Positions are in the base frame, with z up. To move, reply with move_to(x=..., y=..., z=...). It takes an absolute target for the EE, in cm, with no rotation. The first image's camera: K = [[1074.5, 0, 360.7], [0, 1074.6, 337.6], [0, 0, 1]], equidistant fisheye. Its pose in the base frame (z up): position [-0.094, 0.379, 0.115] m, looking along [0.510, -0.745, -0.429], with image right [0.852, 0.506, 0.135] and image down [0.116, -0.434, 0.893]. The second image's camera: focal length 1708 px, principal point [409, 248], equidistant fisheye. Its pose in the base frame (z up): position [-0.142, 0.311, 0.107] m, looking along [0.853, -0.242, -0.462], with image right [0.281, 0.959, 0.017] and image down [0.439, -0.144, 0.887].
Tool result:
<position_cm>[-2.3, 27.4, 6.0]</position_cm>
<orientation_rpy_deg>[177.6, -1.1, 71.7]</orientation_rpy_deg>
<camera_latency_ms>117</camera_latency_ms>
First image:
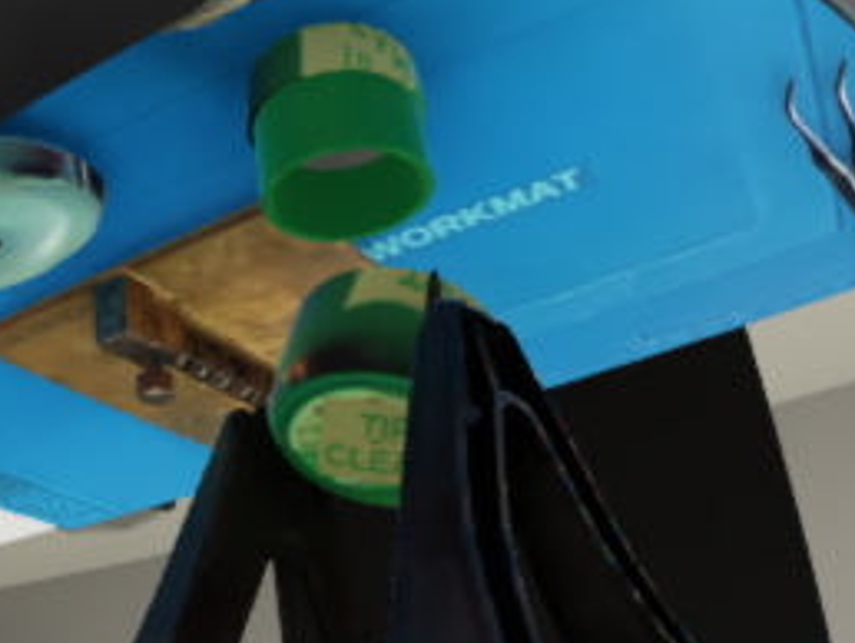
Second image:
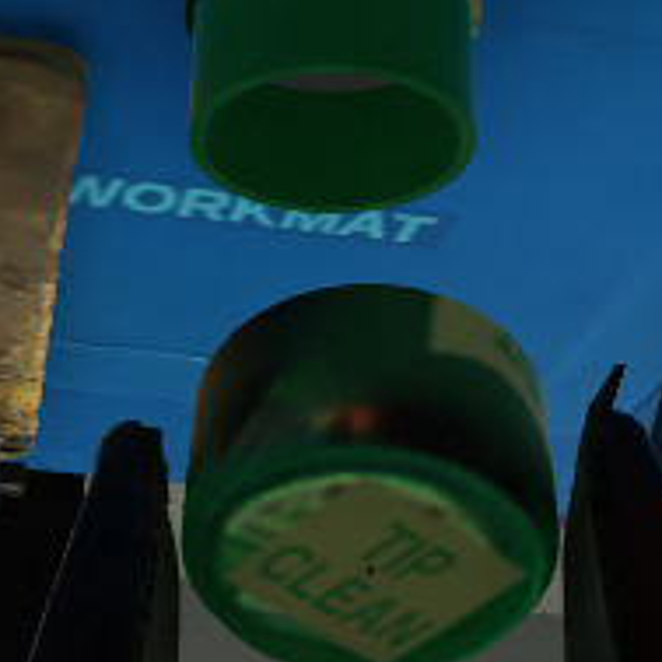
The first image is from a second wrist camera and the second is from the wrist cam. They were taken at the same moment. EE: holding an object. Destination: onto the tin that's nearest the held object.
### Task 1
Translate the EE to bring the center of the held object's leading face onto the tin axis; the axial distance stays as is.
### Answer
move_to(x=-2.5, y=27.1, z=6.0)

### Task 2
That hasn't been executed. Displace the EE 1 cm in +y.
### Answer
move_to(x=-2.3, y=28.4, z=6.0)
